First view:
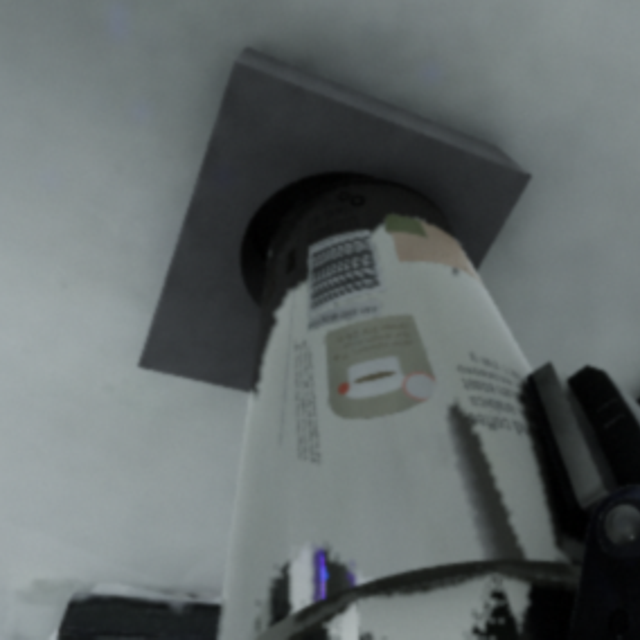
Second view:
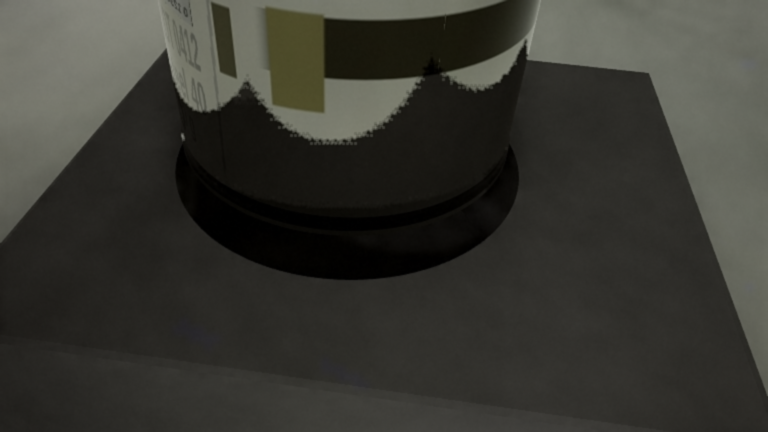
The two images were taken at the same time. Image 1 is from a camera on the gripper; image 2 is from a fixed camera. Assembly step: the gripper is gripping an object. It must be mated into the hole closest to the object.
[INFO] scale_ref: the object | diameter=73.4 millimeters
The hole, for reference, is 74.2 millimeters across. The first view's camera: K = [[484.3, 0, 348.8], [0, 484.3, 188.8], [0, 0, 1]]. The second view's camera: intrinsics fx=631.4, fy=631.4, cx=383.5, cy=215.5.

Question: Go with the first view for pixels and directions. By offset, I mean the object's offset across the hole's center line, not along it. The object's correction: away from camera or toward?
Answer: Toward the camera.
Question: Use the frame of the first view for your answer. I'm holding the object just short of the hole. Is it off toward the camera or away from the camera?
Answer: It's off away from the camera.
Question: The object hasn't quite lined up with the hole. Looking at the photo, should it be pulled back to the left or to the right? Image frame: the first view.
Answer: It should be pulled back to the left.
